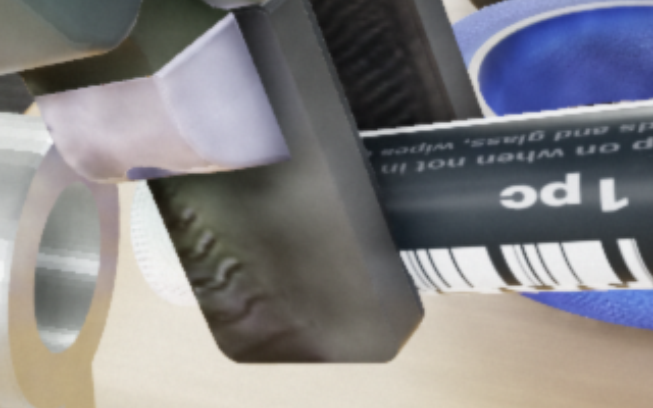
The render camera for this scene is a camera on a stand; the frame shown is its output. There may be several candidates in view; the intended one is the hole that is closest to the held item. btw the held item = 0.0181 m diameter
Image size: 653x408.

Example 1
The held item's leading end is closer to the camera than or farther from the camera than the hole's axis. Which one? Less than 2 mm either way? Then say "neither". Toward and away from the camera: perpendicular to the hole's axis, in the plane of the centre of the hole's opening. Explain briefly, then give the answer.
Leading end at (180, 227), hole at (68, 267)
Gap along the axis ≈ 11.6 mm
Pushed straight in, it lands at (88, 215)
Its miss has a component of 12.2 px farther from the camera
Scale that way ≈ 3.06 px/mm
Offset = 12.2 / 3.06 = 4.0 mm
Answer: farther

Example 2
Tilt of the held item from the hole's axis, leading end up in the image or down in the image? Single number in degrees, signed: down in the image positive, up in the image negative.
8

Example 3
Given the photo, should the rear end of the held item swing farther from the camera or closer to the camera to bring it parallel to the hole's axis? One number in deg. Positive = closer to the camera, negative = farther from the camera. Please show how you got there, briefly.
If it were straight, the held item would be seen about 73° from end-on
It's seen about 50° from end-on
Its rear end leans 73 - 50 = 23° closer to the camera, so its leading end points farther from the camera
Answer: -23

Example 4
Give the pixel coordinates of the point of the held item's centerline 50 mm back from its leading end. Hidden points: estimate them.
(589, 198)

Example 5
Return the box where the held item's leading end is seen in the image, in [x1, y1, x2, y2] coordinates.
[128, 149, 229, 305]

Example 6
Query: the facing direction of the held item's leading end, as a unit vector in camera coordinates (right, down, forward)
[-0.75, 0.07, 0.65]

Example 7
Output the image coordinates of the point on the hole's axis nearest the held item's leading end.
(163, 280)
